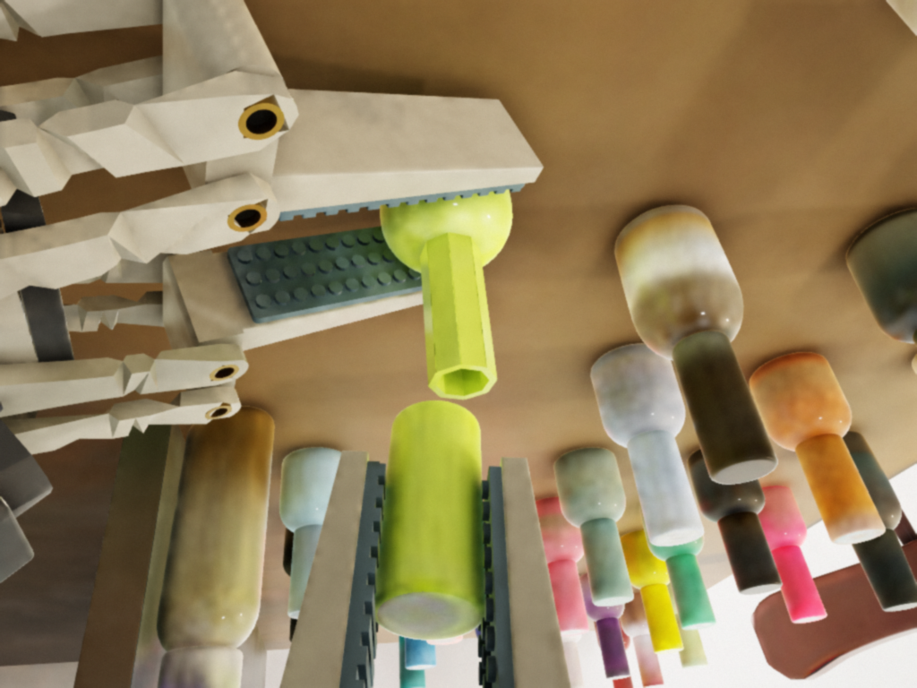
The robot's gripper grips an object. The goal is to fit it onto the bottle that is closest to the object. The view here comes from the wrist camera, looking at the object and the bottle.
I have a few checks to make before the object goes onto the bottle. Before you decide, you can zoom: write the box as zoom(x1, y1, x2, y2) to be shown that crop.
zoom(300, 270, 670, 640)
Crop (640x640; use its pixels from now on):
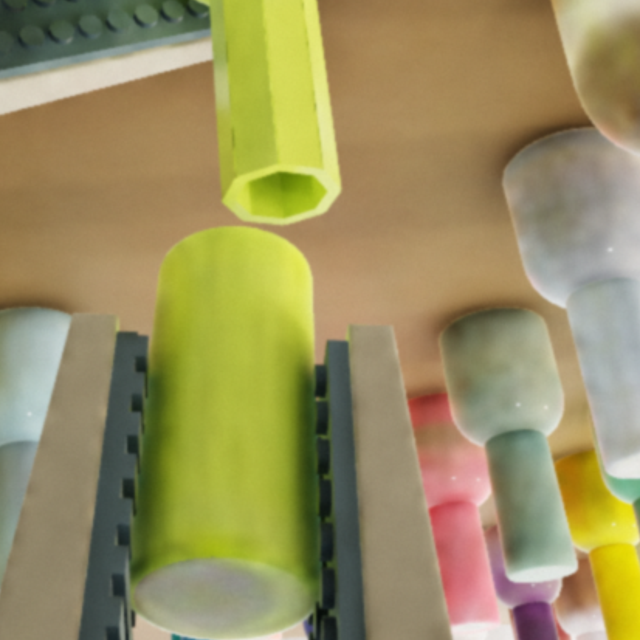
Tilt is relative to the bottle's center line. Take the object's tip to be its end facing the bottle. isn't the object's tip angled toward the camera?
no
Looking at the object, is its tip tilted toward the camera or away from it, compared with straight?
away
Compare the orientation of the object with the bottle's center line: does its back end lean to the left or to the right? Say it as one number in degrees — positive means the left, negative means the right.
5
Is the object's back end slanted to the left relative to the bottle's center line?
yes
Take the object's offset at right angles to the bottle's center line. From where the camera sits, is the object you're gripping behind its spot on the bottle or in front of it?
Behind
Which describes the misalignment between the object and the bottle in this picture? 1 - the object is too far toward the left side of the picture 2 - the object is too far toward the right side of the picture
1
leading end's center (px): (235, 274)
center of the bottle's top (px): (281, 195)
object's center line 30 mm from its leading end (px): (225, 528)
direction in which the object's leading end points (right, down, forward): [0.01, -0.67, 0.74]
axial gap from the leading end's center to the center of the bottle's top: 5.8 mm
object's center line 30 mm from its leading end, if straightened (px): (256, 556)
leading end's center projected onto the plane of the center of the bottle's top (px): (232, 228)
